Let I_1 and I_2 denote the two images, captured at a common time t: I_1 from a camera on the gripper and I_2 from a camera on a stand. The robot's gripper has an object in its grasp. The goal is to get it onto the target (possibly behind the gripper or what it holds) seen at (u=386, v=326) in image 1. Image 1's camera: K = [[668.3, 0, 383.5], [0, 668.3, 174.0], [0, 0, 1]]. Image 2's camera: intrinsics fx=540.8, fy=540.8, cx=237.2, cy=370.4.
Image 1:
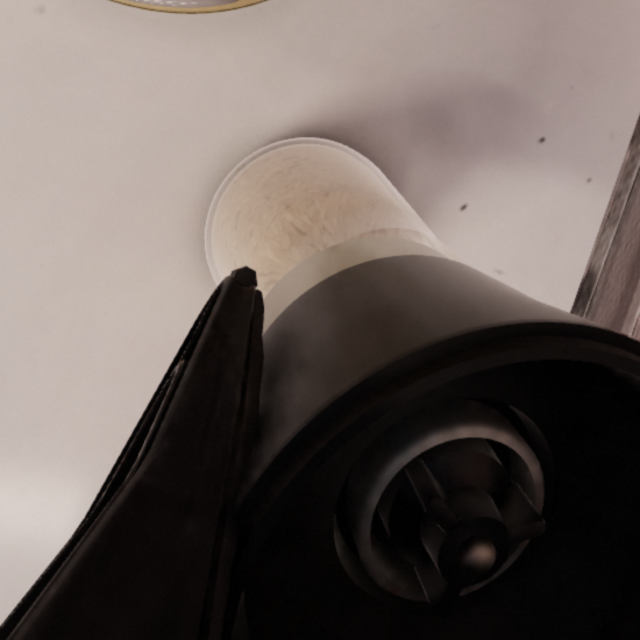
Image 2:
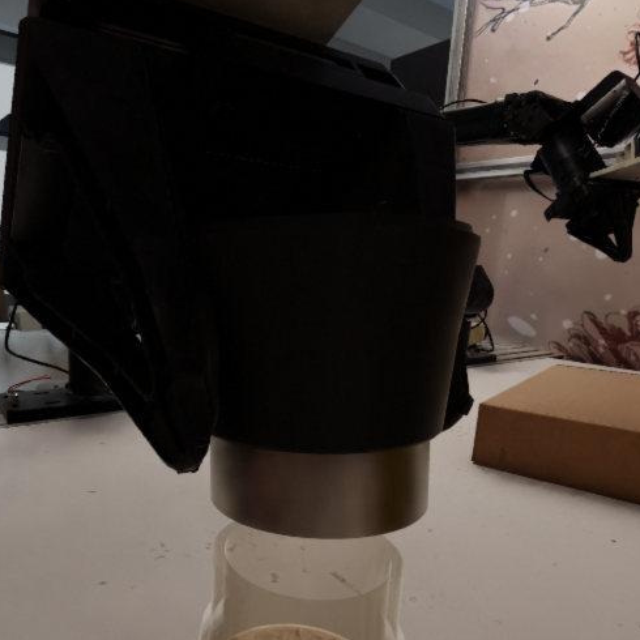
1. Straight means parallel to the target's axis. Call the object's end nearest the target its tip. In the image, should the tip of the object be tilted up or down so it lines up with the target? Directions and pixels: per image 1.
down
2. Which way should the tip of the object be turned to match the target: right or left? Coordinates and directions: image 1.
Left
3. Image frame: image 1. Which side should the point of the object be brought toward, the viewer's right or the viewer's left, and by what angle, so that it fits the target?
The viewer's left, 2°
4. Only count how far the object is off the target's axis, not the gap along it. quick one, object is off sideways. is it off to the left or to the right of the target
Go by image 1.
to the left
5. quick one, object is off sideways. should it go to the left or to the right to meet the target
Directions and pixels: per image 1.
to the right
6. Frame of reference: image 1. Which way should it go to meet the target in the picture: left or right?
Right
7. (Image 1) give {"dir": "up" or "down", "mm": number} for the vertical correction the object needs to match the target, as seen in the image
{"dir": "up", "mm": 2}
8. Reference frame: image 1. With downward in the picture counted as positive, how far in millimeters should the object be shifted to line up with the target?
-2 mm
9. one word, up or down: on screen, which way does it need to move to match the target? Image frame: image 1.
up
